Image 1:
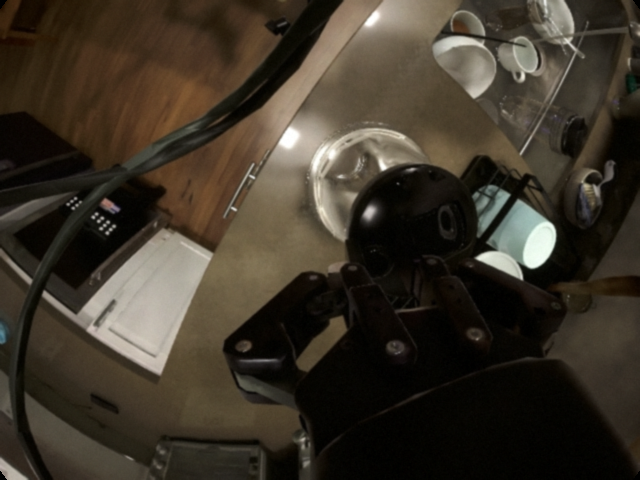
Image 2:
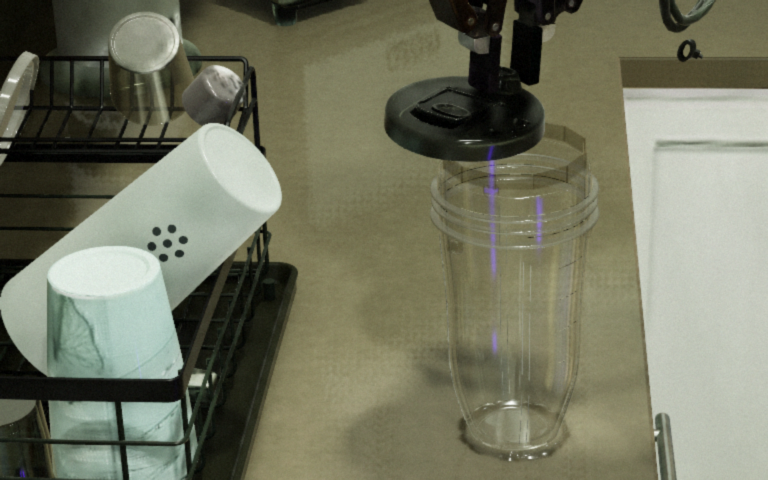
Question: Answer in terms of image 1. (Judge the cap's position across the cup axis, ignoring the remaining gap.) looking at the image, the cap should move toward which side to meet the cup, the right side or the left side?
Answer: the left side
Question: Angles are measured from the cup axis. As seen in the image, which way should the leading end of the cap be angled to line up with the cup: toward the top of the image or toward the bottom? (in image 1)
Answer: top
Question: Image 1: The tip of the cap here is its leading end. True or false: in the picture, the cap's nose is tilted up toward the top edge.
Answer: False
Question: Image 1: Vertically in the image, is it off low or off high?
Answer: Low
